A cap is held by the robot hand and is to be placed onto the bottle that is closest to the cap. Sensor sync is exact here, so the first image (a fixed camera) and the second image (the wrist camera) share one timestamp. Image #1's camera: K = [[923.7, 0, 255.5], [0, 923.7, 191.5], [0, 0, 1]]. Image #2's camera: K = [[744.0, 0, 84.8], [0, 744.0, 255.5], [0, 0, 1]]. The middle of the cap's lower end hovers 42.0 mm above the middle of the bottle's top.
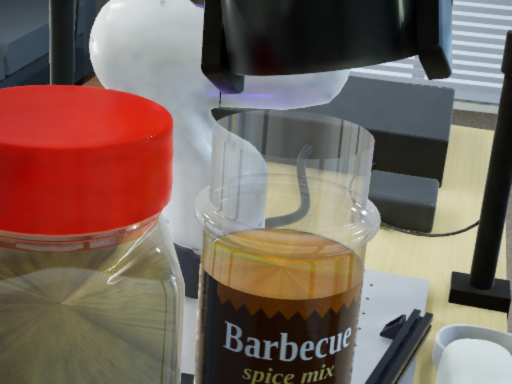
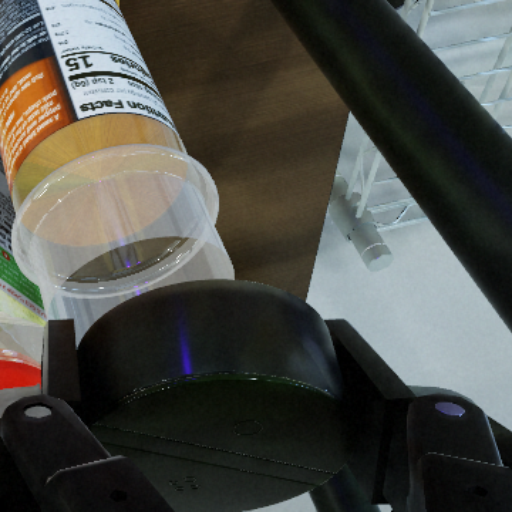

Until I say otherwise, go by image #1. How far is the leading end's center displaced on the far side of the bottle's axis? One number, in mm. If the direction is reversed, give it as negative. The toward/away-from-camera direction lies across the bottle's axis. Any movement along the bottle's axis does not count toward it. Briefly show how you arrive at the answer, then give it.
Image #1: leading end at (327,59), bottle at (288,201)
Image #2: leading end at (200,361), bottle at (120,237)
Let g be the gap along the axis, d the offset away from image #1's camera, and s the offset to the right in image #1
s ≈ 7.3 mm
In image #1 it looks 40.1 mm out along the axis: 0.93 g + 0.36 d - 0.01 s = 40.1
In image #2 it looks 31.1 mm out along the axis: 0.78 g - 0.63 d + 0.04 s = 31.1
Solving: g = 42.0 mm, d = 3.1 mm
=> 3.1
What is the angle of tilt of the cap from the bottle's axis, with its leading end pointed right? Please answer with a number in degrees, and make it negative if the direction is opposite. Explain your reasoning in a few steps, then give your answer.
Leading end at (327,59)
10 mm back along its center line: (323,22)
If it were straight, that would be at (331,23)
The difference has a component of 7.3 px left
At about 3.67 px/mm, that's 7.3 / 3.67 = 2.0 mm
Its back end leans asin(2.0 / 10) = 12° that way, so its leading end points right
=> 12
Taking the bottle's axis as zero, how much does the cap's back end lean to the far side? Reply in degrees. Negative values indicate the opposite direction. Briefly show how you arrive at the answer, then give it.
If it were straight, the cap would be seen about 78° from end-on
It's seen about 83° from end-on
Its back end leans 83 - 78 = 5° to the far side, so its leading end points to the near side
=> 5
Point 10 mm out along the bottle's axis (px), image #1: (291,168)
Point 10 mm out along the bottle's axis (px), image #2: (130,267)
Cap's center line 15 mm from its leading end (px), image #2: (209,423)
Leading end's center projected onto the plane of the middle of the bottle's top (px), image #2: (146,222)
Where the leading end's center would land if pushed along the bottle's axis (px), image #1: (313,200)
